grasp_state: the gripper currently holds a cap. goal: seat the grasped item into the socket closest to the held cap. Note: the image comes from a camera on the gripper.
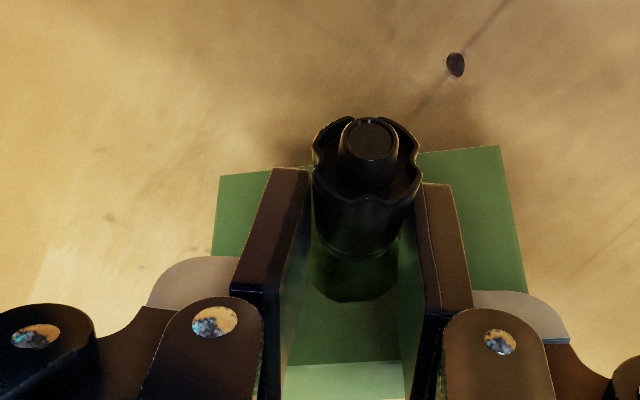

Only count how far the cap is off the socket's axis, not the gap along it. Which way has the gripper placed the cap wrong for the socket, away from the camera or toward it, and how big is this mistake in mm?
Toward the camera, 1 mm.
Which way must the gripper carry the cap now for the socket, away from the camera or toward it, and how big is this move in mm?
Away from the camera, 1 mm.
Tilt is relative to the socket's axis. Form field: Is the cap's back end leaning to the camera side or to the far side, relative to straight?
The back end leans 4° to the camera side.
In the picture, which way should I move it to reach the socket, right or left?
left
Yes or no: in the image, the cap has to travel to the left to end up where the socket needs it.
Yes
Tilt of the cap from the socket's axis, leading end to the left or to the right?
left
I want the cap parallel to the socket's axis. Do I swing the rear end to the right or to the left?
left
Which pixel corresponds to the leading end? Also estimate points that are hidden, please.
[355, 227]
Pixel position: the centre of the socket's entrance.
[354, 258]
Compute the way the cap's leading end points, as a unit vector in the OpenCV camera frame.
[-0.03, 0.52, 0.85]
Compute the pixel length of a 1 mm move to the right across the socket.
4.7
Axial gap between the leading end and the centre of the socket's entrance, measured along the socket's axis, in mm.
14 mm
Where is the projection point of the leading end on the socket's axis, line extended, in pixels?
[344, 227]
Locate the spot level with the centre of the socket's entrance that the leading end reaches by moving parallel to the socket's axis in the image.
[364, 258]
